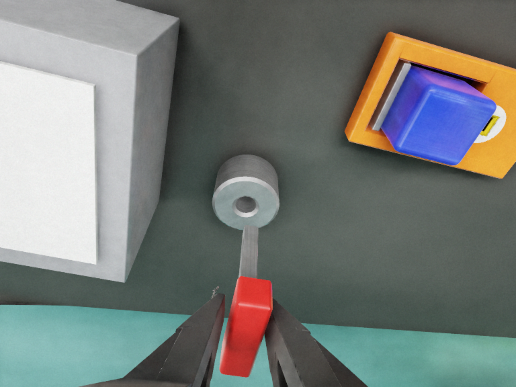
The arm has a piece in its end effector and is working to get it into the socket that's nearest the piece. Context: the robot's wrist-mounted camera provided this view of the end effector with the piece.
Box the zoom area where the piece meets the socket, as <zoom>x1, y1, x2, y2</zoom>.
<zoom>200, 150, 330, 280</zoom>
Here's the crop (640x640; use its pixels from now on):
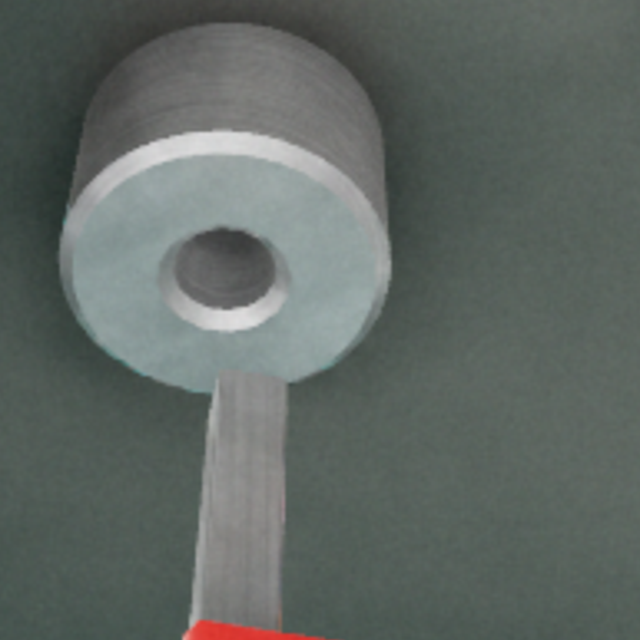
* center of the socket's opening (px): (224, 279)
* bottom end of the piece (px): (247, 396)
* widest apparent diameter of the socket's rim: 124 px
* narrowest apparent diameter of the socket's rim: 98 px
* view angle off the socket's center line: 38°
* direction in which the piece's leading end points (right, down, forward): [0.02, -0.52, 0.85]
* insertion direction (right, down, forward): [0.01, -0.58, 0.82]
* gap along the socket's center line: 29.3 mm
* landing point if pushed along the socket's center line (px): (254, 247)
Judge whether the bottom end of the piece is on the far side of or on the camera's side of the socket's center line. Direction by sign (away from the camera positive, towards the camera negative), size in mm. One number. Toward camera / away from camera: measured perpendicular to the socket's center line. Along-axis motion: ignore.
-5.5
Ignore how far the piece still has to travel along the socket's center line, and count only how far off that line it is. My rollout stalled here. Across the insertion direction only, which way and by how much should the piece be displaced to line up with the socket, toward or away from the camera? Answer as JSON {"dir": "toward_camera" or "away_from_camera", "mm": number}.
{"dir": "away_from_camera", "mm": 5.5}
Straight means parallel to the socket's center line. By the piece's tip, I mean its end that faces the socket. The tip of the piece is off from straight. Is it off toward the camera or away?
away
